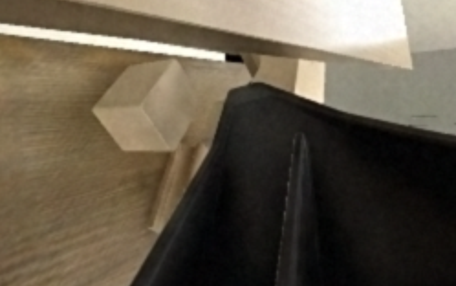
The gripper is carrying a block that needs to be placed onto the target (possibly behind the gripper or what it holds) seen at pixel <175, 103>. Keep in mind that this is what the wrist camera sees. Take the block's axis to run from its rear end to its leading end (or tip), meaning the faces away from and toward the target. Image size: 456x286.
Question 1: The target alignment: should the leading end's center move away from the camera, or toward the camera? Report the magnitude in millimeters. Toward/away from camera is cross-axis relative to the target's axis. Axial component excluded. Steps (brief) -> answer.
Leading end at x=239, y=99, target at x=175, y=103
Gap along the axis ≈ 32.7 mm
Pushed straight on, it lands at x=174, y=104
Its miss has a component of 0.1 px toward the camera
Scale that way ≈ 1.5 px/mm
Offset = 0.1 / 1.5 = 0.1 mm
Answer: 0.1 mm away

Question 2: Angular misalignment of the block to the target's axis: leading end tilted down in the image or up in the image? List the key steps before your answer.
Leading end at x=239, y=99
20 mm back along its center line: x=288, y=92
If it were straight, that would be at x=286, y=96
The difference has a component of 3.4 px up in the image
At about 2.8 px/mm, that's 3.4 / 2.8 = 1.2 mm
Its rear end leans asin(1.2 / 20) = 3° that way, so its leading end points down in the image
Answer: down

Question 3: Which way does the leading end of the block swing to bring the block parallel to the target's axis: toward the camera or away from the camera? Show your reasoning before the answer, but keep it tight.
If it were straight, the block would be seen about 60° from end-on
It's seen about 65° from end-on
Its rear end leans 65 - 60 = 5° away from the camera, so its leading end points toward the camera
Answer: away

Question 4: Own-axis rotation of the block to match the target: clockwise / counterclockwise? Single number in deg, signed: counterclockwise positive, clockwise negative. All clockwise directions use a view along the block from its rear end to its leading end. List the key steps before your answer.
Across its leading end, its midline runs from x=224, y=71 to x=252, y=125
Matched to the target, that would run from x=225, y=71 to x=252, y=125
So it's rolled about 1° counterclockwise
Answer: -1
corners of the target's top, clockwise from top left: x=175, y=56, x=203, y=101, x=174, y=155, x=139, y=106
